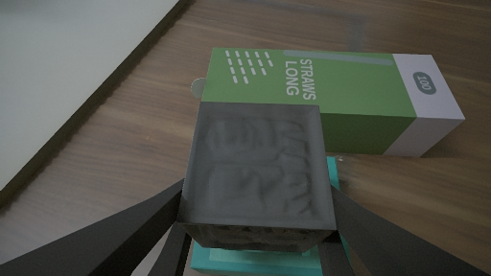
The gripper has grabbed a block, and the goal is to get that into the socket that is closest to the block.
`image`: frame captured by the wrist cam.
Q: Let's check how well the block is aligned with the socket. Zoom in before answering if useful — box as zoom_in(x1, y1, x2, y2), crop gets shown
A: zoom_in(160, 86, 350, 276)
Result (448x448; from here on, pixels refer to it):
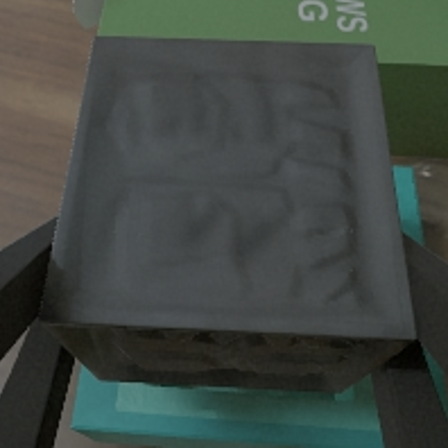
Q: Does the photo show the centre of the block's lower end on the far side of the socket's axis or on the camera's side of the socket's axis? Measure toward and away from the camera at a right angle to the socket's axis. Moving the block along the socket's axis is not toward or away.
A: Camera's side
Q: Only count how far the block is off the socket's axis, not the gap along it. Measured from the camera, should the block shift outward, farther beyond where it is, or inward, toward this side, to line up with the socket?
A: Outward
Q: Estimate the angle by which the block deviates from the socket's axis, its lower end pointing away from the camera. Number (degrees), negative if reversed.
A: 1
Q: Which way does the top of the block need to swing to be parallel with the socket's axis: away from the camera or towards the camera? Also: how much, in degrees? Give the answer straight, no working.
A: 1° away
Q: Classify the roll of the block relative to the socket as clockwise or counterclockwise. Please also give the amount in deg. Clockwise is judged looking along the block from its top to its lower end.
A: 1° counterclockwise
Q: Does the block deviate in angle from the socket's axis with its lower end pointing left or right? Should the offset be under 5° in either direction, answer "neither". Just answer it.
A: neither
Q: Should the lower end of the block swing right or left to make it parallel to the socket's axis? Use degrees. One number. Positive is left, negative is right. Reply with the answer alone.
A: 0
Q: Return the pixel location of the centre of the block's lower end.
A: (222, 267)
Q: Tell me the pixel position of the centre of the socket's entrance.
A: (250, 288)
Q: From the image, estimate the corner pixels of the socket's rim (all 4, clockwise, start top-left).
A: (165, 196), (341, 206), (354, 401), (143, 385)
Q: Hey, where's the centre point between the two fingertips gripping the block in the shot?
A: (226, 236)
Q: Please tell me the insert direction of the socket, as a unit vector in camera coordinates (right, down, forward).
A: [0.01, 0.55, 0.84]
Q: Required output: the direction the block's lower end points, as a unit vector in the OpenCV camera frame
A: [0.01, 0.54, 0.84]
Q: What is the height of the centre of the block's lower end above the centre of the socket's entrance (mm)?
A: 25.7
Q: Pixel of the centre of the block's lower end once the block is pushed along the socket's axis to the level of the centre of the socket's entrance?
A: (220, 298)
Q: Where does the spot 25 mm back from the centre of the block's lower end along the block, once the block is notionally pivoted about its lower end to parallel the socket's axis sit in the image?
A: (225, 227)
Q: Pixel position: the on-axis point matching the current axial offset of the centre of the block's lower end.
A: (257, 256)
